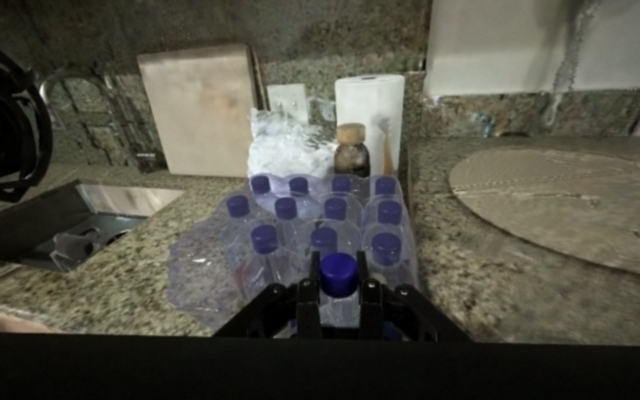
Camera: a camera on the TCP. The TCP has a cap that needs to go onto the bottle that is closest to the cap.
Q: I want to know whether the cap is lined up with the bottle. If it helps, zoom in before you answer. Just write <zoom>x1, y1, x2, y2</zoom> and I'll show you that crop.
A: <zoom>290, 240, 390, 340</zoom>
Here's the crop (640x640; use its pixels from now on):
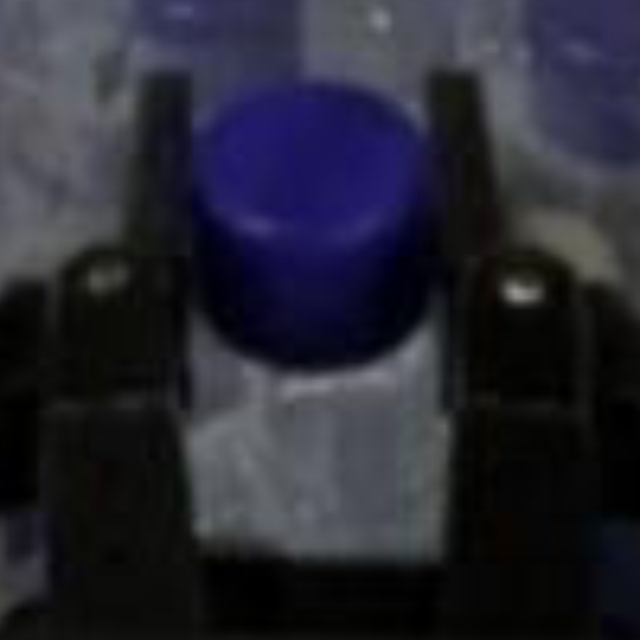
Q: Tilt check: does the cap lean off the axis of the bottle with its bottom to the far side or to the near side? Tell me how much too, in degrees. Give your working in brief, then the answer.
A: If it were straight, the cap would be seen about 42° from end-on
It's seen about 46° from end-on
Its back end leans 46 - 42 = 4° to the far side, so its bottom points to the near side
=> 4° to the near side
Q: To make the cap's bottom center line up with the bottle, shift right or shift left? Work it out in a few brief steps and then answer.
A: Bottom at [314, 280], bottle at [340, 338]
Gap along the axis ≈ 8.1 mm
Pushed straight on, it lands at [317, 327]
Its miss has a component of 22.3 px left
Scale that way ≈ 8.23 px/mm
Offset = 22.3 / 8.23 = 2.7 mm
=> right
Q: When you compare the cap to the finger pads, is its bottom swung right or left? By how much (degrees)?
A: 3° right
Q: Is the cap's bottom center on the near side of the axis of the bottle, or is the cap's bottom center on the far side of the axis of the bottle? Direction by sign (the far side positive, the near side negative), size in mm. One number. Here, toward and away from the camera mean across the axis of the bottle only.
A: 1.9
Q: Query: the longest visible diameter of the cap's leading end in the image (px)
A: 244
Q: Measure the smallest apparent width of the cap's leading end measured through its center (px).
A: 179
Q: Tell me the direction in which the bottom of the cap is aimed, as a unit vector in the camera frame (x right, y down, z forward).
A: [0.08, 0.90, 0.44]
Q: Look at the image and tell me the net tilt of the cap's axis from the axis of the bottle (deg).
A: 4
